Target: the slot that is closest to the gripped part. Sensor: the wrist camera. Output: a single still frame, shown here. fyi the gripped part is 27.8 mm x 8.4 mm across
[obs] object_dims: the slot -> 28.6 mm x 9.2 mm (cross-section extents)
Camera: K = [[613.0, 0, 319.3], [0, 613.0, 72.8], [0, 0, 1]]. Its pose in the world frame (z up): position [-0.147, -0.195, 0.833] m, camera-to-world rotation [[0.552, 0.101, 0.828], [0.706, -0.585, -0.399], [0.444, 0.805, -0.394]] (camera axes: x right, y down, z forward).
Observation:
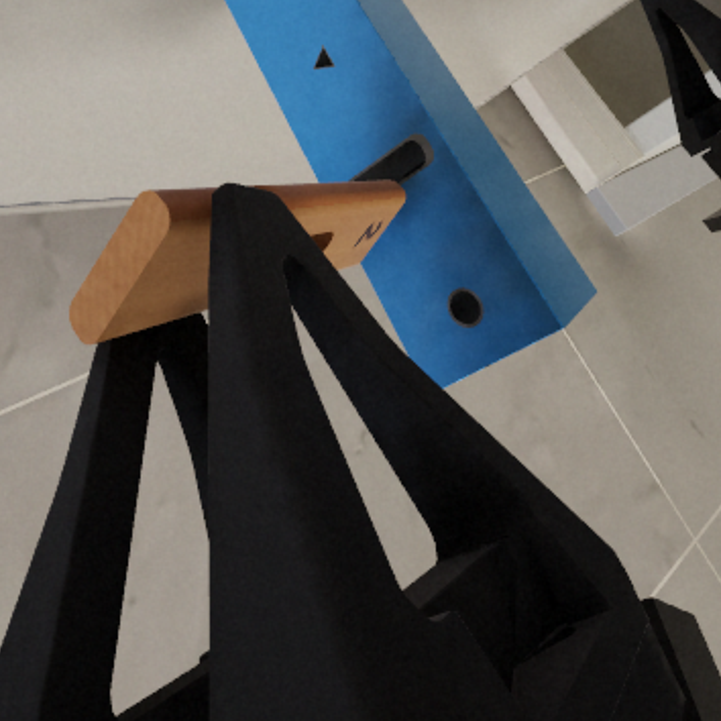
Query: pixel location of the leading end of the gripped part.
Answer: [371, 223]

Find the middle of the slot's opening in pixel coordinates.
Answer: [387, 172]

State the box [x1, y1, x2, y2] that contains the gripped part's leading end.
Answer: [338, 181, 405, 264]

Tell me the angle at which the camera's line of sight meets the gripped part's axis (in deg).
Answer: 26.0 deg

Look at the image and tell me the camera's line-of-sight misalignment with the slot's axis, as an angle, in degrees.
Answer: 27.3 deg

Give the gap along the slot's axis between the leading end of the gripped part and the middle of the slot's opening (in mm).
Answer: 21.7 mm

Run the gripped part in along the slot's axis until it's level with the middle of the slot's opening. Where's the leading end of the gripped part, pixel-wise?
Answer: [404, 216]

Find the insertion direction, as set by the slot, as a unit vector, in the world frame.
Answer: [1.00, 0.00, 0.00]

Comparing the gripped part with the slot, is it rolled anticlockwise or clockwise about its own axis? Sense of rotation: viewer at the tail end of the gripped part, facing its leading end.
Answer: anticlockwise

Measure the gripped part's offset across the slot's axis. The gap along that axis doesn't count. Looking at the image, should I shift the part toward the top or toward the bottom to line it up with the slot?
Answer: Shift it toward the top of the image.

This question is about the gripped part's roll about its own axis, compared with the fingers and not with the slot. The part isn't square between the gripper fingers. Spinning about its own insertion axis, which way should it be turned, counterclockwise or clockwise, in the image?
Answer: clockwise

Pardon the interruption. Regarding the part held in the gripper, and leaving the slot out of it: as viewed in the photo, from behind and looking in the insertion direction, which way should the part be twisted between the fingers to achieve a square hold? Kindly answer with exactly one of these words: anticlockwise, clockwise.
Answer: clockwise

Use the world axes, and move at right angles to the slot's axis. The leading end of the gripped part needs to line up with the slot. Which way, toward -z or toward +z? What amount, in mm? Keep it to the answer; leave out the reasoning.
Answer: -z, 14.3 mm

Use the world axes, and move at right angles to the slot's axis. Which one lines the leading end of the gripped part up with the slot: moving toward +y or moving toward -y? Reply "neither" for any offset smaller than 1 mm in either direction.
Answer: +y

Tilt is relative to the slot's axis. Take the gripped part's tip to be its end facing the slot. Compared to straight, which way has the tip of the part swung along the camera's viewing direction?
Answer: Away from the camera

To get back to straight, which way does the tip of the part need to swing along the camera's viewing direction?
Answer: Toward the camera

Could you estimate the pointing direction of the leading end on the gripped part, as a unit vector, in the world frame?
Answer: [1.00, -0.06, -0.01]
